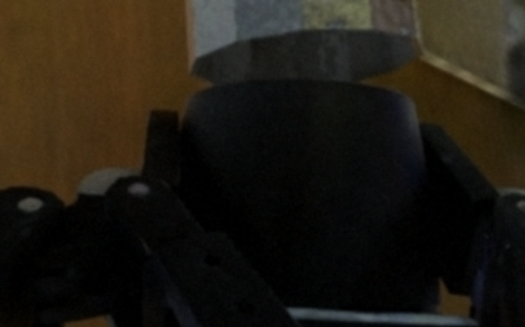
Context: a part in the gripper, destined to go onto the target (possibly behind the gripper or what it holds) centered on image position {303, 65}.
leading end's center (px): [296, 103]
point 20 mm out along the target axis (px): [312, 156]
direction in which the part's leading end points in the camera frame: [0.05, -0.97, 0.25]
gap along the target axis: 6.2 mm
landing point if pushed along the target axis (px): [293, 77]
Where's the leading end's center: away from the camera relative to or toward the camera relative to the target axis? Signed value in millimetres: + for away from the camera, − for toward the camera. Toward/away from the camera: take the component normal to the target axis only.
9.8
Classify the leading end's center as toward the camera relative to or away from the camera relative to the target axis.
away
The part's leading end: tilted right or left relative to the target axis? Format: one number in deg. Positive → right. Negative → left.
5
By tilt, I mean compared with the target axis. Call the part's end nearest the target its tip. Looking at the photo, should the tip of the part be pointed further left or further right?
It should be pointed further left.
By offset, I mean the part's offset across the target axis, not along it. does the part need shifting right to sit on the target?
yes
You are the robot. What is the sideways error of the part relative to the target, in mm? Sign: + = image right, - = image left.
-2.4 mm
